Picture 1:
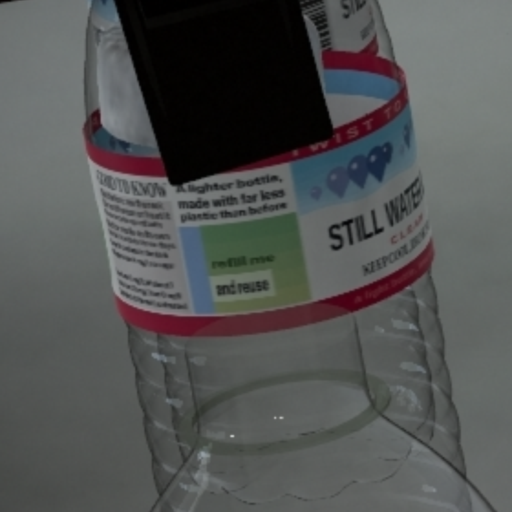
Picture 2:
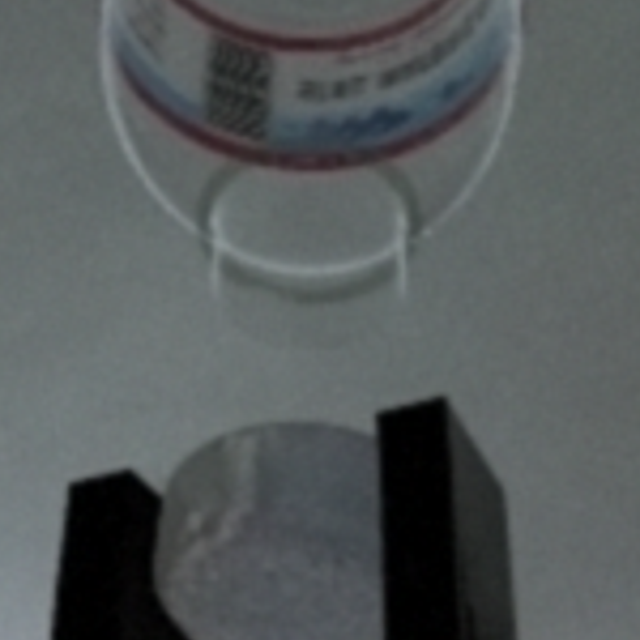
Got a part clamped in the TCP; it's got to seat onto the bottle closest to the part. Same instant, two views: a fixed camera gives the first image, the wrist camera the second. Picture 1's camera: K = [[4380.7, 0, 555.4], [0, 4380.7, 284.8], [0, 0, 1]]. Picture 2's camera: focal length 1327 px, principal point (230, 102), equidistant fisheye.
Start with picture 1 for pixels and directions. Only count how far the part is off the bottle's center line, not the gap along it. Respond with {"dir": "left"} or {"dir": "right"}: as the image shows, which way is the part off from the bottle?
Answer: {"dir": "left"}
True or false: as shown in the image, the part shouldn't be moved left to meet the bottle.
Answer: True
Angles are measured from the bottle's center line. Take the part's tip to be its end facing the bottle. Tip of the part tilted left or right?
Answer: Left
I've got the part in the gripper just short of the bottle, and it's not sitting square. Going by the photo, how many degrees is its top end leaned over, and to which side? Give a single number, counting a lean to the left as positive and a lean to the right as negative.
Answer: -6°
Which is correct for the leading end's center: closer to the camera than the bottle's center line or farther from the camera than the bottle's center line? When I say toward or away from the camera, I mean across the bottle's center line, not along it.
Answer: farther
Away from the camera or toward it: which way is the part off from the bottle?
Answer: away
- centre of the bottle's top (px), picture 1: (270, 334)
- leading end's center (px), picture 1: (213, 117)
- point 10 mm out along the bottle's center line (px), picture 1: (256, 261)
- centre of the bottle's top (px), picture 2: (308, 288)
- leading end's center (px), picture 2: (302, 513)
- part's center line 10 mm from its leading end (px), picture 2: (296, 591)
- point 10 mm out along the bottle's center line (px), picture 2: (307, 354)
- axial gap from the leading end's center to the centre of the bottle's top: 30 mm
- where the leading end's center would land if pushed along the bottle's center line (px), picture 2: (306, 302)
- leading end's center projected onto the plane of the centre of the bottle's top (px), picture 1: (253, 334)
